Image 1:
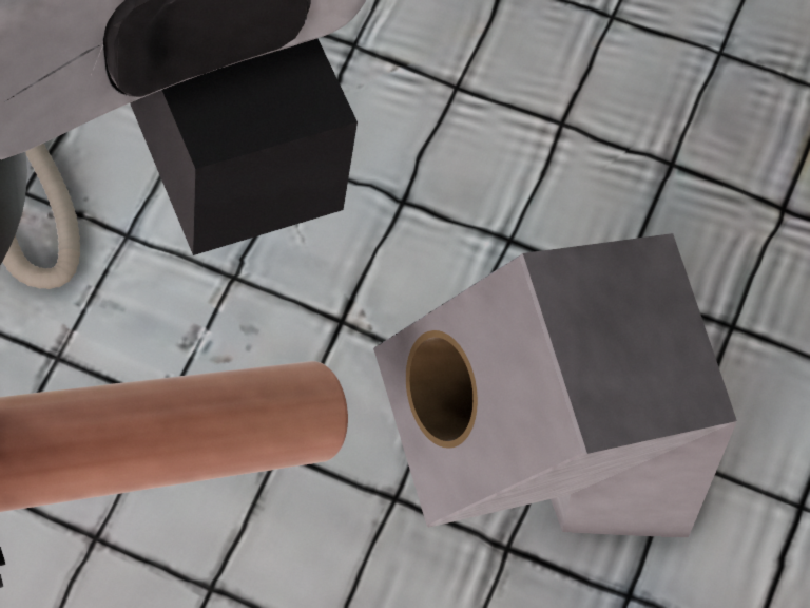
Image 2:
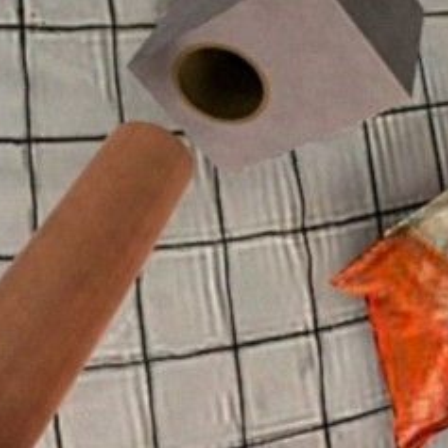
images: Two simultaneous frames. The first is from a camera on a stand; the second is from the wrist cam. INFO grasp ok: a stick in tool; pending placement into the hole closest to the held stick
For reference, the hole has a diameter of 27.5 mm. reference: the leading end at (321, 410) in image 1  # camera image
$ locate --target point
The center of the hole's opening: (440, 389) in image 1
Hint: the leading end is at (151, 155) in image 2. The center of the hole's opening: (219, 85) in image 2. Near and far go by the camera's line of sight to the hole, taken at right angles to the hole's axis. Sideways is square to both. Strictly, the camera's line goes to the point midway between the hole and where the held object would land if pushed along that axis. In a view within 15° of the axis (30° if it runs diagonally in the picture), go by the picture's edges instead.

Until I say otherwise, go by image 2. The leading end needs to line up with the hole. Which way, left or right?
Right
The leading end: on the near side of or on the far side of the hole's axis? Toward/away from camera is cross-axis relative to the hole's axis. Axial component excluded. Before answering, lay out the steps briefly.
Image 2: leading end at (151, 155), hole at (219, 85)
Image 1: leading end at (321, 410), hole at (440, 389)
Let g be the gap along the axis, d the offset away from image 2's camera, and s the offset to the right in image 2
s ≈ -6.6 mm
In image 2 it looks 26.8 mm out along the axis: 0.66 g + 0.75 d + 0.02 s = 26.8
In image 1 it looks 0.0 mm across the axis (down is positive): 0.61 d + 0.79 s = 0.0
Solving: g = 31.1 mm, d = 8.5 mm
Final answer: Far side
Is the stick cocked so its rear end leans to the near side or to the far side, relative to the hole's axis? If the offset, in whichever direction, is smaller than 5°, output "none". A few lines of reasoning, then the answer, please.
Leading end at (151, 155)
50 mm back along its center line: (67, 283)
If it were straight, that would be at (66, 288)
The difference has a component of 4.9 px to the near side
At about 1.93 px/mm, that's 4.9 / 1.93 = 2.5 mm
Its rear end leans asin(2.5 / 50) = 3° that way, so its leading end points to the far side
Final answer: none
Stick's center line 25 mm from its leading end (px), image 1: (238, 422)
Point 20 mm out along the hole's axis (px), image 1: (378, 400)
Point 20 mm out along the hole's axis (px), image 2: (196, 125)
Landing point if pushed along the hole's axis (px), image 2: (190, 92)
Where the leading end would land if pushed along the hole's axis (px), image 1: (417, 393)
